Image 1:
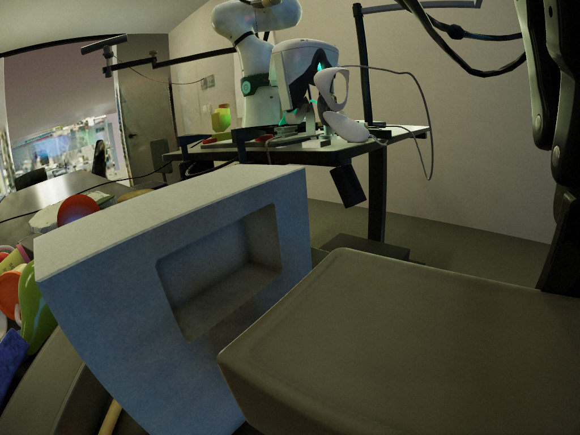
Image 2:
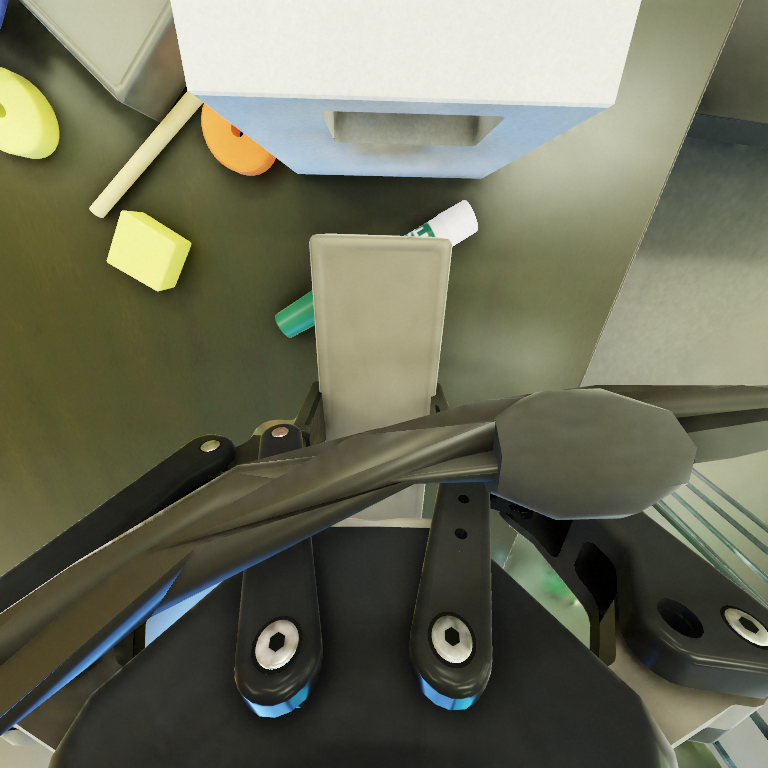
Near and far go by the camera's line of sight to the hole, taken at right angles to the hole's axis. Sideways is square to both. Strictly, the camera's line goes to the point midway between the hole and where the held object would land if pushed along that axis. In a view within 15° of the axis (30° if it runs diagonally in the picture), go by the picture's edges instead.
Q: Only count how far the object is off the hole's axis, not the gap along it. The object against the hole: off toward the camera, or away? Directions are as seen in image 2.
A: away

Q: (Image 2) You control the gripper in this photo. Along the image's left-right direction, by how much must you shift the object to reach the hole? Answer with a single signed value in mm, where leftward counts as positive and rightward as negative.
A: -8.0 mm

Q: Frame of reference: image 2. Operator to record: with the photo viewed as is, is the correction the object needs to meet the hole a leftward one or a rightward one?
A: Rightward

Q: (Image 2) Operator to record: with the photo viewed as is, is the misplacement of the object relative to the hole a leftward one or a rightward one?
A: Leftward
